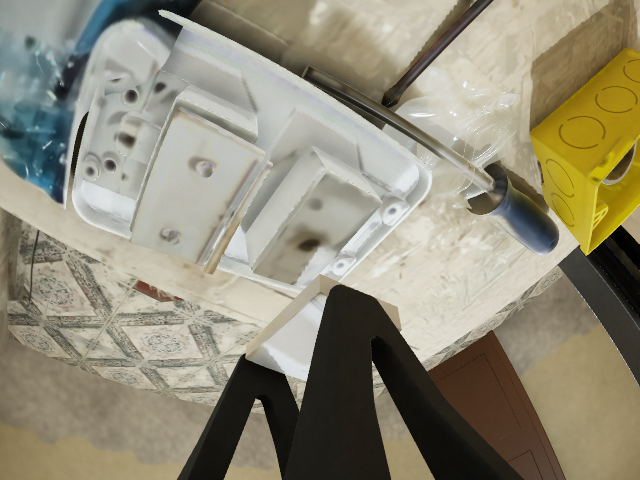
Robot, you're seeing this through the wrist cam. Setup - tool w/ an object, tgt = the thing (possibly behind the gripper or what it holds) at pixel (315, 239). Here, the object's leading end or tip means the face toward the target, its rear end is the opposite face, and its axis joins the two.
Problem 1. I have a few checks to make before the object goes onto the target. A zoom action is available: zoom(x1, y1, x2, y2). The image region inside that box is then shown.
zoom(150, 130, 460, 440)
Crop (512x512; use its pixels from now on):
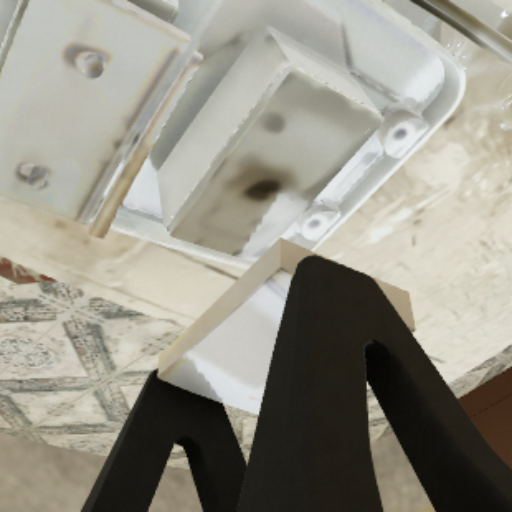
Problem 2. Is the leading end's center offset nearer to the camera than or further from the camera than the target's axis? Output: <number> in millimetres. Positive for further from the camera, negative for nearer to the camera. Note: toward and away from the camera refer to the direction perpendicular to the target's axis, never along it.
14.5
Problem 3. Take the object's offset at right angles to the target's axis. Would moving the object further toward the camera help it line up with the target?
Yes
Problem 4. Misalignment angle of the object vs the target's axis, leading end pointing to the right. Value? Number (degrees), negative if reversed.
12.0
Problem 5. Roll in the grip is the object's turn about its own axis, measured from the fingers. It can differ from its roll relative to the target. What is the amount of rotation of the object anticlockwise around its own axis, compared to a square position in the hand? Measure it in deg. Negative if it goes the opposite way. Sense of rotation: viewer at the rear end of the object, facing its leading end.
6.0
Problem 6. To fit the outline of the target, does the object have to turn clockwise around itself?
yes
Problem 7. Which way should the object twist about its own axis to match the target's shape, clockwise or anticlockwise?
clockwise
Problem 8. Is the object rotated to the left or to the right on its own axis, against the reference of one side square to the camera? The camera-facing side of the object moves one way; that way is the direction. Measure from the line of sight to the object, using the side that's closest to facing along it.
right
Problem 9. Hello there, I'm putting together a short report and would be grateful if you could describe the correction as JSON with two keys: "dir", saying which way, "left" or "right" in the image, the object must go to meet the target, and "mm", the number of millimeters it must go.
{"dir": "right", "mm": 7.2}
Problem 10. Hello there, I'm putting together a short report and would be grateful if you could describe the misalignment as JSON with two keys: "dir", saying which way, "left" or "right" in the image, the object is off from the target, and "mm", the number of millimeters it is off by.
{"dir": "left", "mm": 7.2}
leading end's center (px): (272, 330)
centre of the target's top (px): (272, 180)
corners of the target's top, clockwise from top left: (294, 63), (389, 116), (257, 264), (167, 238)
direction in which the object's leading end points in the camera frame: [0.00, -0.67, 0.74]
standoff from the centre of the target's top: 24.2 mm
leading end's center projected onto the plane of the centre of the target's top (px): (250, 236)
